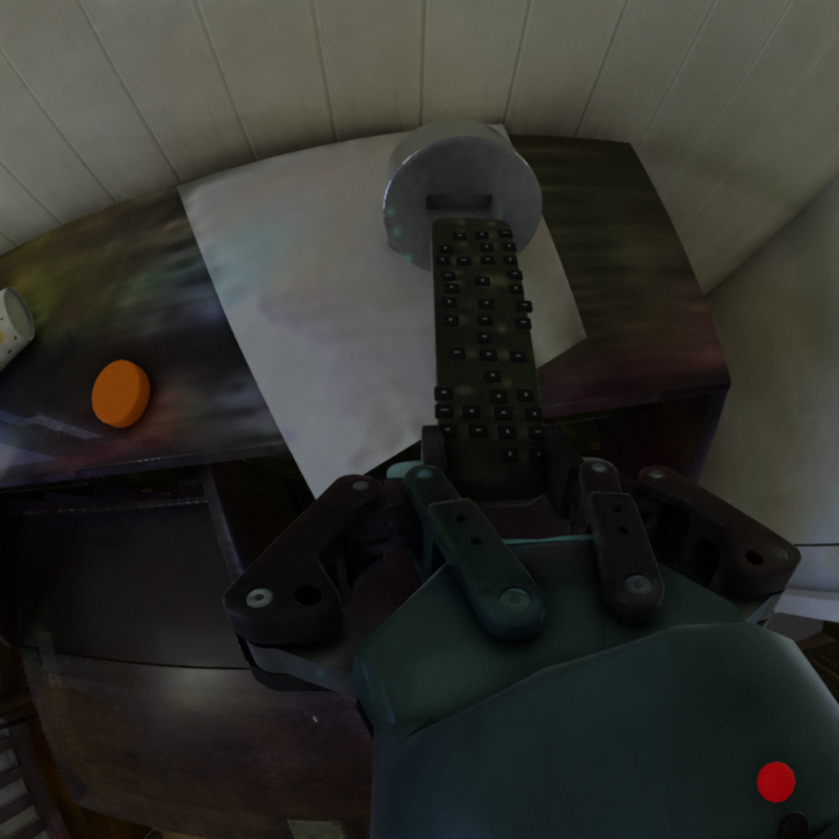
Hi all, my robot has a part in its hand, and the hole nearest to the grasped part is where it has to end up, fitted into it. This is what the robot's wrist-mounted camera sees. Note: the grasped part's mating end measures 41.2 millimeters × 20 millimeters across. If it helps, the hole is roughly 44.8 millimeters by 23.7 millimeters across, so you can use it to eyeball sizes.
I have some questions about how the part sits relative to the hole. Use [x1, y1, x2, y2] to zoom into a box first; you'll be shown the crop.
[270, 110, 650, 490]
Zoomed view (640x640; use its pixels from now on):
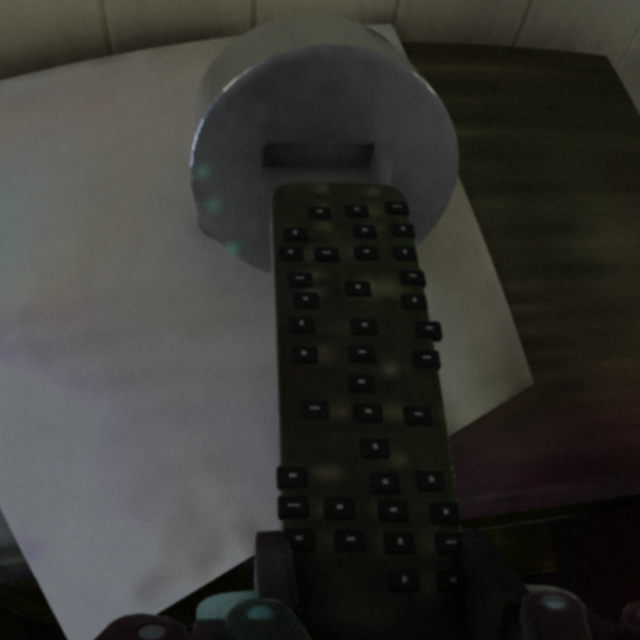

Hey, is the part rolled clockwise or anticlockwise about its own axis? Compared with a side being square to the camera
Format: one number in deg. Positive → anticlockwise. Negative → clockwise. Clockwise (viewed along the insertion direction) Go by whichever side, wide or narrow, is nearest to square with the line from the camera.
-10

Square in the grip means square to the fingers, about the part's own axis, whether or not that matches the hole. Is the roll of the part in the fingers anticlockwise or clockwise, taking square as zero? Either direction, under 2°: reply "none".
none

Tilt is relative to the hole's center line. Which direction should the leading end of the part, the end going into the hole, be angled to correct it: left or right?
left

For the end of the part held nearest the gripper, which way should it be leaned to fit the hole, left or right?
right

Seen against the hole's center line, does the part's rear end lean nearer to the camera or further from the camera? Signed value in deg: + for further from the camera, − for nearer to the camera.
14

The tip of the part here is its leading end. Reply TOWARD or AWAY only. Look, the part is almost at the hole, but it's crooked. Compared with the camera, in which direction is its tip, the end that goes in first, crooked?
TOWARD
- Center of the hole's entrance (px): (327,172)
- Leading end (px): (335,201)
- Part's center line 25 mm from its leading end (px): (342,257)
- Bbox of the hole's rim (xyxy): [260, 140, 395, 203]
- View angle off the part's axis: 43°
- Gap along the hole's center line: 21.6 mm
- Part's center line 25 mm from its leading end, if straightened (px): (348,240)
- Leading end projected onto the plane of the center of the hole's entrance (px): (325,172)
